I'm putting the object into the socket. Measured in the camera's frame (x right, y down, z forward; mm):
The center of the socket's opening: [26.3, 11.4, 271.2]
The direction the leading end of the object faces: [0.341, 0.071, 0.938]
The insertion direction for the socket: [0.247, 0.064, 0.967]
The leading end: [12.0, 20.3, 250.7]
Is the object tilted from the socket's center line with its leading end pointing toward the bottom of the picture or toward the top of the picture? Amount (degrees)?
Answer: down, 1 degree
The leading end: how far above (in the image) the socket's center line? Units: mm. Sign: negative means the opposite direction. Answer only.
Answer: -10.2
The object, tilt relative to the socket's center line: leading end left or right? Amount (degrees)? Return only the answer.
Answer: right, 6 degrees
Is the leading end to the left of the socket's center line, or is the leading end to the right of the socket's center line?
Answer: left
